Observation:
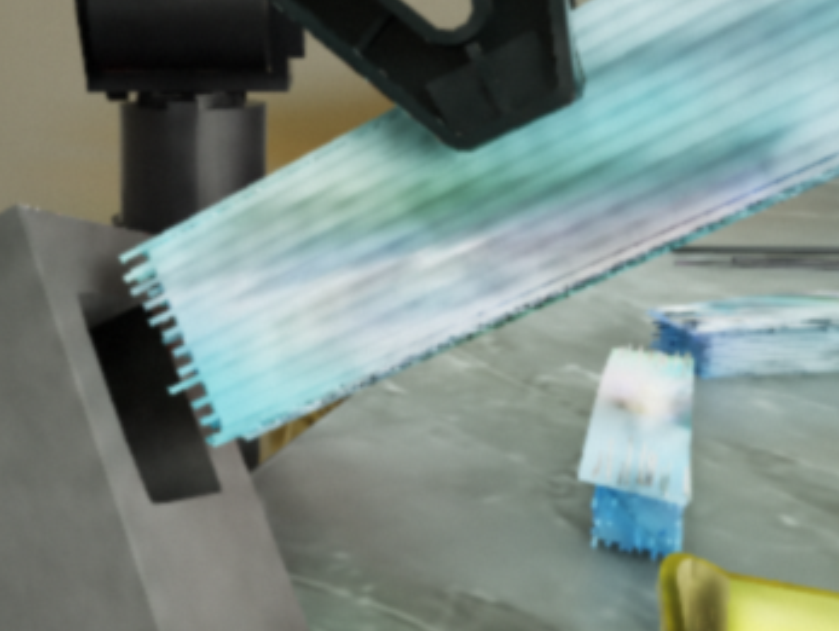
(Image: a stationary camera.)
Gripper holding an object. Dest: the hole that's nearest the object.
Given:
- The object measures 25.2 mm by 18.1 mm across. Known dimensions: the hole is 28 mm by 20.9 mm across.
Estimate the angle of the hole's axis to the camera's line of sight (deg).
63°
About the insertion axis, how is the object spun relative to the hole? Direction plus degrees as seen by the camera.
CCW 2°
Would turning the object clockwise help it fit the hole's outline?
Yes.
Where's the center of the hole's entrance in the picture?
(150, 393)
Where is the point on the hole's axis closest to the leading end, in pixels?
(195, 372)
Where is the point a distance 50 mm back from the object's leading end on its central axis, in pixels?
(559, 167)
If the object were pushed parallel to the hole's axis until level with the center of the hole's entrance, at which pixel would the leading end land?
(136, 373)
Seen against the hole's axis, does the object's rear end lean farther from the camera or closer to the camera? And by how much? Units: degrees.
farther, 1°
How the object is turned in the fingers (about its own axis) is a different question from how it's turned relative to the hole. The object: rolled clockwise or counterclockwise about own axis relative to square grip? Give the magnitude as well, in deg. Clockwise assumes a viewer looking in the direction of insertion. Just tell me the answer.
clockwise, 8°
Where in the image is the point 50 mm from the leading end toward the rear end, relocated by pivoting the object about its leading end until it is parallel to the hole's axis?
(562, 173)
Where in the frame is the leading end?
(182, 352)
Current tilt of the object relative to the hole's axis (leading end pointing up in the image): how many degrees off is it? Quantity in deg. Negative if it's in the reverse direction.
-1
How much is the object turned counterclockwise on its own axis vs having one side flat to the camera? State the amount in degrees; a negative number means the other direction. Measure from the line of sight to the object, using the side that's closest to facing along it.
-10
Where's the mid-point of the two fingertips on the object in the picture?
(524, 113)
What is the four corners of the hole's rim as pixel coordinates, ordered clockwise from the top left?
(73, 290), (151, 299), (222, 491), (148, 507)
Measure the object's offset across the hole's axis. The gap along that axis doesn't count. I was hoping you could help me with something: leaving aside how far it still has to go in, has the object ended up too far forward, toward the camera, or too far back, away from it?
forward
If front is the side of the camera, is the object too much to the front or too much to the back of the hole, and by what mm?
Too much to the front, 1.2 mm.
